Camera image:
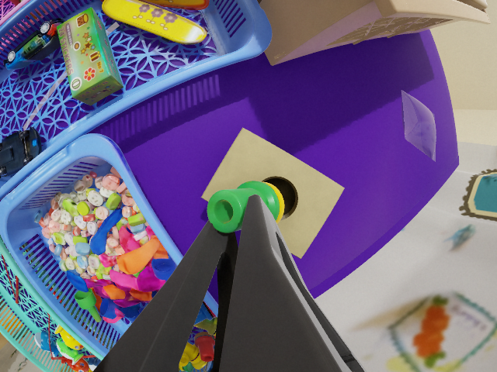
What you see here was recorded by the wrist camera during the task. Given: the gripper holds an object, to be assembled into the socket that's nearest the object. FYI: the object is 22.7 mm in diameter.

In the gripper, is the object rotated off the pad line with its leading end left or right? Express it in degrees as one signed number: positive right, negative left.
11
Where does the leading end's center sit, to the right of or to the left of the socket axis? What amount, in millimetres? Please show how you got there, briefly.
Leading end at (262, 205), socket at (275, 198)
Gap along the axis ≈ 17.9 mm
Pushed straight in, it lands at (264, 203)
Its miss has a component of 11.3 px left
Scale that way ≈ 1.82 px/mm
Offset = 11.3 / 1.82 = 6.2 mm
Answer: left, 6.2 mm
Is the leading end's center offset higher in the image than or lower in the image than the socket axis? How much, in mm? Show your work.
Leading end at (262, 205), socket at (275, 198)
Gap along the axis ≈ 17.9 mm
Pushed straight in, it lands at (264, 203)
Its miss has a component of 4.8 px toward the bottom of the picture
Scale that way ≈ 1.82 px/mm
Offset = 4.8 / 1.82 = 2.6 mm
Answer: lower, 2.6 mm
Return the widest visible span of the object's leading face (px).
47 px
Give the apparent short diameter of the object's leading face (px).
43 px
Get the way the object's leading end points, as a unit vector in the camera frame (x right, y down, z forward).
[0.49, 0.01, 0.87]
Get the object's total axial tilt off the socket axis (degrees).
22°
